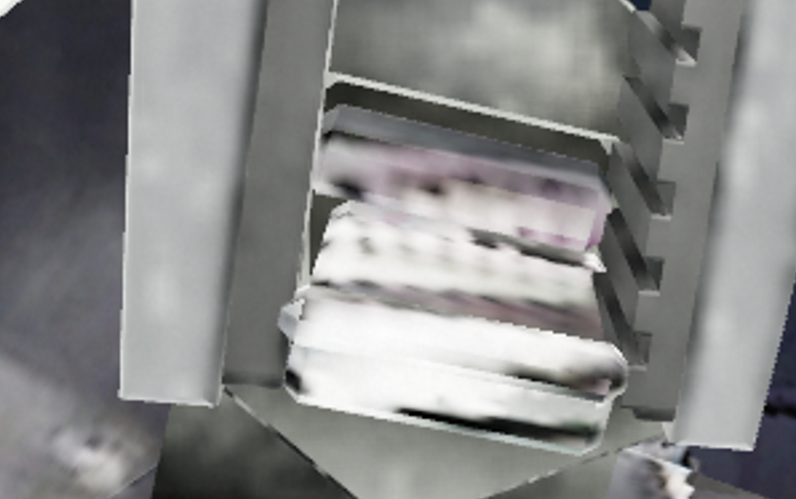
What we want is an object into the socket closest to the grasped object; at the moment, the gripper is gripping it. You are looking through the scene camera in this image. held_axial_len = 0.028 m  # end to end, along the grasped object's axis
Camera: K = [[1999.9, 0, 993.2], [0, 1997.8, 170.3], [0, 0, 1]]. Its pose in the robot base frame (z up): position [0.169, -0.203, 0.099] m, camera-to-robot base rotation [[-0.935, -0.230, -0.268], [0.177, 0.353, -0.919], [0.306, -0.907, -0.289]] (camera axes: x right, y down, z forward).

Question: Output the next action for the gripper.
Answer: Tilt the object's tail end 2.9 degrees right and 16.2 degrees toward the top of the picture, pivoting on its leading end. Then push it straight in.
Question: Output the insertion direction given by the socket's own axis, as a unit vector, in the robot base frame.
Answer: [0.00, -0.93, -0.36]
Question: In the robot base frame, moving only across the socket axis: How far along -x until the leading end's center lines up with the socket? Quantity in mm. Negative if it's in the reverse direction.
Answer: +0.2
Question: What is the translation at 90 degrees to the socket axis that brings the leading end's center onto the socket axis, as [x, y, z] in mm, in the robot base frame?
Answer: [-0.2, 0.1, -0.3]
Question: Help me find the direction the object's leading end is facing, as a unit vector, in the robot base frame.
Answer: [0.01, -1.00, -0.08]
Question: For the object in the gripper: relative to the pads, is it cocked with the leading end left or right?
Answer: right
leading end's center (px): (462, 215)
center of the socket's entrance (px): (462, 219)
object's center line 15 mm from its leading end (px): (453, 294)
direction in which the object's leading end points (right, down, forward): [-0.21, -0.29, 0.93]
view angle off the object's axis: 18.0 degrees
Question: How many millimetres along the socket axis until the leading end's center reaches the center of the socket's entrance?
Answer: Unclear from nearly end-on: probably 0 to 14 mm. A look from the side would settle it.
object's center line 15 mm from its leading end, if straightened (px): (466, 222)
